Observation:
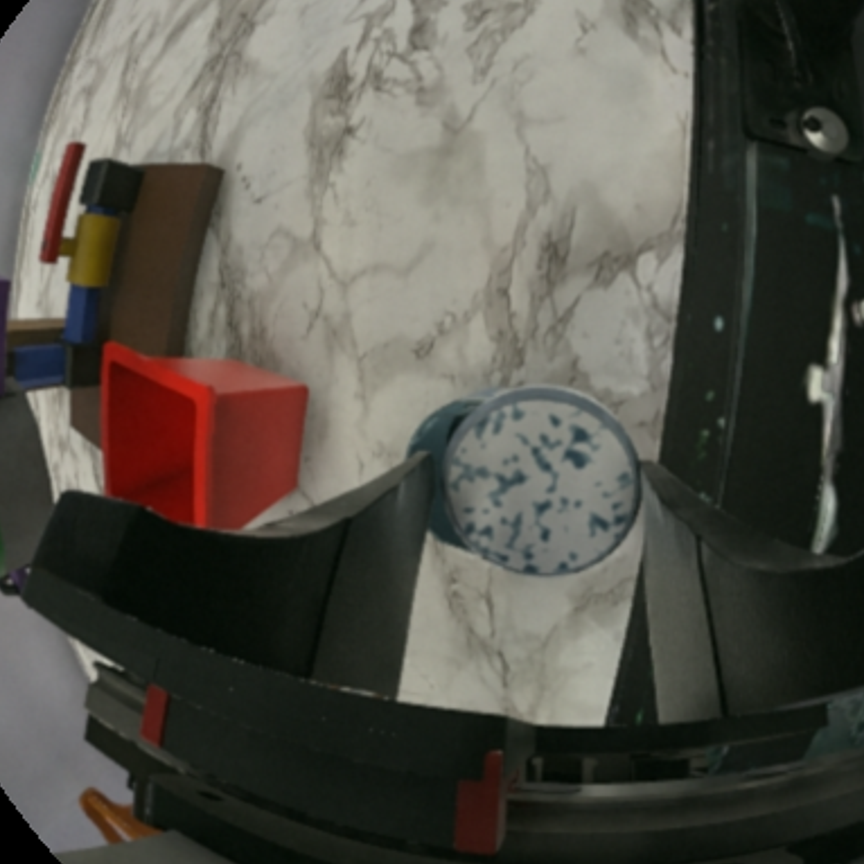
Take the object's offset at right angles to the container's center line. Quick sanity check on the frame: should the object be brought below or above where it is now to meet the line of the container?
Below
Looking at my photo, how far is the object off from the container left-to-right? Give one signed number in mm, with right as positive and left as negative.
+28.7 mm
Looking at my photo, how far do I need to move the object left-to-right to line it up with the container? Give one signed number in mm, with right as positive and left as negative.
-28.7 mm
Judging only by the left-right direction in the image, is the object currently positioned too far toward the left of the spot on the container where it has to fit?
No
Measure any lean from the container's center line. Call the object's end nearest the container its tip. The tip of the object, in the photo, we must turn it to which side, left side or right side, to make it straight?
right
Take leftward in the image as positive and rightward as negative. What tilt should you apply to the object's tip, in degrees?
-3.3°
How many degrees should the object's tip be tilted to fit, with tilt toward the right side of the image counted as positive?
3.3°
